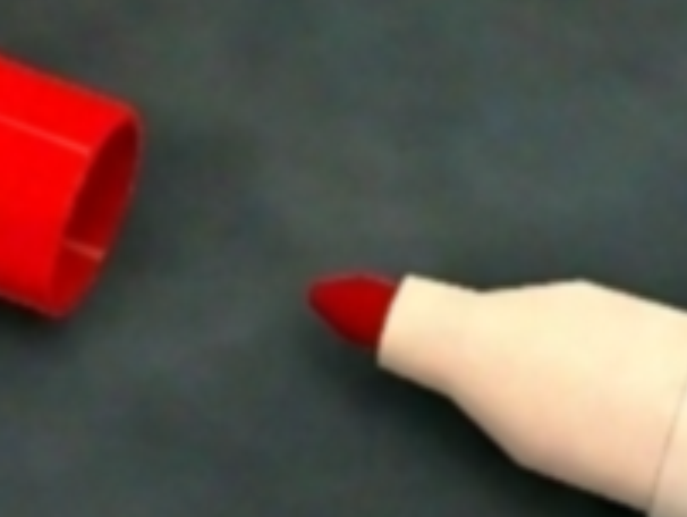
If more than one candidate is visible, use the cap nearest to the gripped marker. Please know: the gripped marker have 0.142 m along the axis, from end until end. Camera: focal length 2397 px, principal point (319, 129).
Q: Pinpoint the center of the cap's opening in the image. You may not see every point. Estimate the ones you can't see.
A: (96, 213)
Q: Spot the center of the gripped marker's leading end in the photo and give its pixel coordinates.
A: (312, 293)
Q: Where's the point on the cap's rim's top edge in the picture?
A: (131, 123)
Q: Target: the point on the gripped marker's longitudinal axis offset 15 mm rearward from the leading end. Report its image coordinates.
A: (521, 363)
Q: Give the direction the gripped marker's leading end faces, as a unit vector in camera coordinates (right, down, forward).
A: [-0.93, -0.29, 0.23]
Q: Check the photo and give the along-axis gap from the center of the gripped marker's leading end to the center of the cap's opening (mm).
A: 16.1 mm
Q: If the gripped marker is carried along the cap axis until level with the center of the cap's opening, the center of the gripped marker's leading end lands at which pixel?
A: (97, 212)
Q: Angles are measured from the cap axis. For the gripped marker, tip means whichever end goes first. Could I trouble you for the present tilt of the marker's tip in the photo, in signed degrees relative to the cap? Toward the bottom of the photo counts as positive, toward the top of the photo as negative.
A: +2°
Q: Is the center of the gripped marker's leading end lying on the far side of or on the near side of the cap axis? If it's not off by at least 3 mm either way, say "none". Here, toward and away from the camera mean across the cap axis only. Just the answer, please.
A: none
